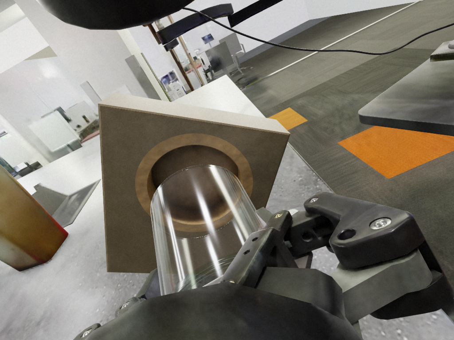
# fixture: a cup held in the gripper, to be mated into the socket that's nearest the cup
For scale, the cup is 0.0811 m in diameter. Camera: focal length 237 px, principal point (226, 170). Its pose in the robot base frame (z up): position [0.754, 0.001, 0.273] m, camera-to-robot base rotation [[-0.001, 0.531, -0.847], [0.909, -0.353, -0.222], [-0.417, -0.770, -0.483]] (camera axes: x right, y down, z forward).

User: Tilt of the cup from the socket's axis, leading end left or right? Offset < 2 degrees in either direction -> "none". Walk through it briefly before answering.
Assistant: Leading end at (199, 204)
50 mm back along its center line: (214, 249)
If it were straight, that would be at (200, 248)
The difference has a component of 14.3 px right
At about 1.45 px/mm, that's 14.3 / 1.45 = 9.9 mm
Its tail end leans asin(9.9 / 50) = 11° that way, so its leading end points left
Final answer: Left
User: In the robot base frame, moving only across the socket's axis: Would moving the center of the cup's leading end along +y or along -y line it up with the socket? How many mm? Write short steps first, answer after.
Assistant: Move right ≈ -2.4 mm, along [-0.12, 0.88, -0.46]
Move farther from the camera ≈ -10.8 mm, along [0.06, -0.46, -0.89]
y: -2.4 × 0.88 + -10.8 × -0.46 = 2.9 mm
Final answer: 2.9 mm +y
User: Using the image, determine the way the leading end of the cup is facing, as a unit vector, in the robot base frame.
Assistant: [-0.95, -0.28, 0.13]
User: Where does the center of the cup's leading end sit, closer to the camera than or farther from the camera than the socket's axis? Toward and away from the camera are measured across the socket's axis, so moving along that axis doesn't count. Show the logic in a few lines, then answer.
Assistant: Leading end at (199, 204), socket at (196, 188)
Gap along the axis ≈ 8.9 mm
Pushed straight in, it lands at (199, 198)
Its miss has a component of 10.1 px farther from the camera
Scale that way ≈ 0.93 px/mm
Offset = 10.1 / 0.93 = 10.9 mm
Final answer: Farther
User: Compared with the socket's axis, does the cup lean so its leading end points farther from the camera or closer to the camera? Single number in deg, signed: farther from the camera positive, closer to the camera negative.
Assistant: -3
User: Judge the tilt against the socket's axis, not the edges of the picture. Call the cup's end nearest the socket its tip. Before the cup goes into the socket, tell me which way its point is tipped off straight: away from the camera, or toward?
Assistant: Toward
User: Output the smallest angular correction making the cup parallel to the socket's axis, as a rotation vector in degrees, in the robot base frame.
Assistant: [1, -8, -9]
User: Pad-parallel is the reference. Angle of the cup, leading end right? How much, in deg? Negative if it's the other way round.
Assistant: 1
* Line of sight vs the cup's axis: 41 degrees
